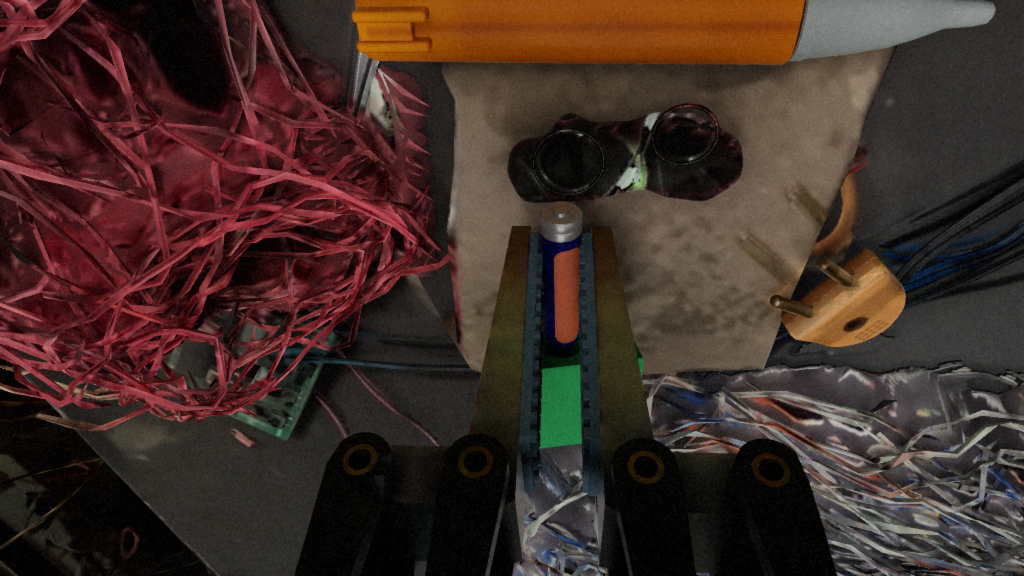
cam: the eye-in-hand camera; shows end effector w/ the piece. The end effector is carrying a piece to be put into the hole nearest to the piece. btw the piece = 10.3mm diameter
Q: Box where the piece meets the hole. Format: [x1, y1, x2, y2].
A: [470, 200, 650, 380]
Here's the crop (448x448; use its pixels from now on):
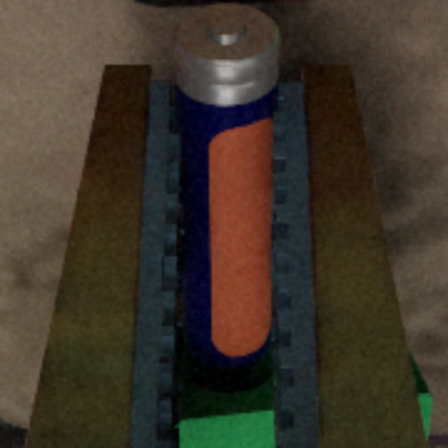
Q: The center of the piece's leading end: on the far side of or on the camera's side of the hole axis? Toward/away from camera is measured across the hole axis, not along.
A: Far side
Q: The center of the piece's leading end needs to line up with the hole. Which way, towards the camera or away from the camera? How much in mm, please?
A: Towards, 2.0 mm
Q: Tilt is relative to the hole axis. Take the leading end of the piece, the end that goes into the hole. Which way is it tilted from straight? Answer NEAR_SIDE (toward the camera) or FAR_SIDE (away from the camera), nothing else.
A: FAR_SIDE
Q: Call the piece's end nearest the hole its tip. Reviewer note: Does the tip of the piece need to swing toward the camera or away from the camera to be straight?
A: The tip needs to swing 9° toward the camera.
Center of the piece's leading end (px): (228, 338)
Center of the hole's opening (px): (227, 360)
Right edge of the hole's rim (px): (276, 362)
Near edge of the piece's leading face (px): (227, 372)
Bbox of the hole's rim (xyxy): [177, 330, 276, 392]
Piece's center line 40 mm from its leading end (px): (226, 60)
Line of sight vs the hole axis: 51 degrees
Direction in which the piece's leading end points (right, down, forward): [0.06, 0.73, 0.68]
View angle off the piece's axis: 42 degrees
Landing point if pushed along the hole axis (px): (228, 349)
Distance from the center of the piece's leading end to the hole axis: 2.0 mm
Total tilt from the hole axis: 9 degrees
